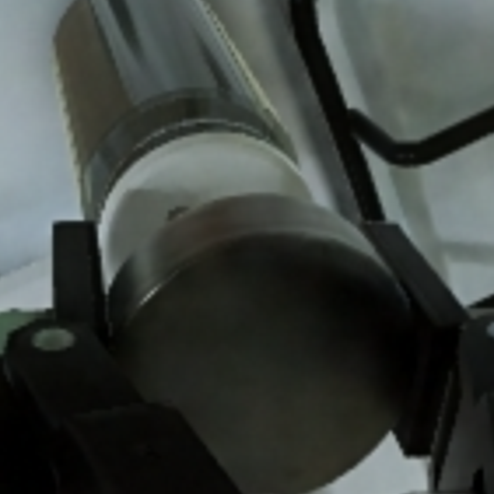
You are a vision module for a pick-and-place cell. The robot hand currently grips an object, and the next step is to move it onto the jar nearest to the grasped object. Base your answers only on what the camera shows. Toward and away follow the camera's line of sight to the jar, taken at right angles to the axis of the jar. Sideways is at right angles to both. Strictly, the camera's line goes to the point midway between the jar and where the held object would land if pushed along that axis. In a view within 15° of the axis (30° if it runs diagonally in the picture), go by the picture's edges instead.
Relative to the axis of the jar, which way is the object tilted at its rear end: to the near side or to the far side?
near side
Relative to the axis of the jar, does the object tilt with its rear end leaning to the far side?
no
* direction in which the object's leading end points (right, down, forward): [-0.01, -0.38, 0.92]
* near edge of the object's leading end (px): [198, 202]
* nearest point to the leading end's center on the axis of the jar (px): [257, 369]
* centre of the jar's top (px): [212, 246]
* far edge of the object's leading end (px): [286, 442]
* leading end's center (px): [246, 331]
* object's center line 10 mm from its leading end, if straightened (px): [262, 374]
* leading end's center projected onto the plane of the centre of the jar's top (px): [202, 210]
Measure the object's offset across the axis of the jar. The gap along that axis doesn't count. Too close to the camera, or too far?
Too close.
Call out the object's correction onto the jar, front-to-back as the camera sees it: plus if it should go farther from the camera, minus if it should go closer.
+7.7 mm
